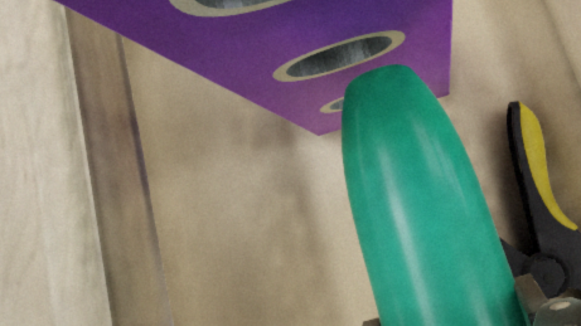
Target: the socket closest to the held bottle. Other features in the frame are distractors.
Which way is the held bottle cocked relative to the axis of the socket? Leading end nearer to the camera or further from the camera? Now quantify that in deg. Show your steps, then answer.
If it were straight, the held bottle would be seen about 74° from end-on
It's seen about 63° from end-on
Its back end leans 74 - 63 = 11° nearer to the camera, so its leading end points further from the camera
Answer: 11° further

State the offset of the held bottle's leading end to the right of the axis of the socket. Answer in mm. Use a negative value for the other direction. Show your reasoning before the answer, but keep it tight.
Leading end at [376, 73], socket at [339, 57]
Gap along the axis ≈ 10.4 mm
Pushed straight in, it lands at [369, 49]
Its miss has a component of 30.9 px to the right
Scale that way ≈ 2.51 px/mm
Offset = 30.9 / 2.51 = 12.3 mm
Answer: +12.3
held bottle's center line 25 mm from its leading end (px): [393, 130]
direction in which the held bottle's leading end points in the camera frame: [-0.25, -0.87, 0.42]
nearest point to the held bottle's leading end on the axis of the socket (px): [346, 81]
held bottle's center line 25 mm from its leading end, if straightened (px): [394, 133]
